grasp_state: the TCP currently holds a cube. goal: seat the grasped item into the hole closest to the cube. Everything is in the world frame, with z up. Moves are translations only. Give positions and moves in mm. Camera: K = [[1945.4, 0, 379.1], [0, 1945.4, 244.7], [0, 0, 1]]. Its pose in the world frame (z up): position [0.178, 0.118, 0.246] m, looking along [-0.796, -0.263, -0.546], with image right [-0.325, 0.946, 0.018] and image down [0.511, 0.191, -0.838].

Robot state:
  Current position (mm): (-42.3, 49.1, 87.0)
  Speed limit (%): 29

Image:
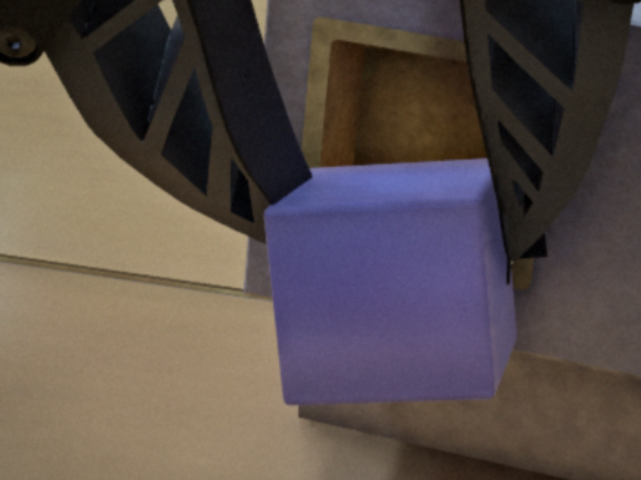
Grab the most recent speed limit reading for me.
29%
